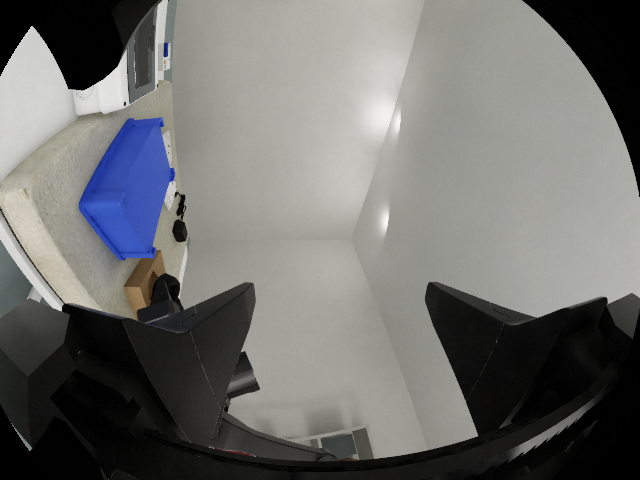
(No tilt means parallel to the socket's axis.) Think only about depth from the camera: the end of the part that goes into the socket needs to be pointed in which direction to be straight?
Toward the camera
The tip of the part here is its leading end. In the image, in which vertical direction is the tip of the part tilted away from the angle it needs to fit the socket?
Up
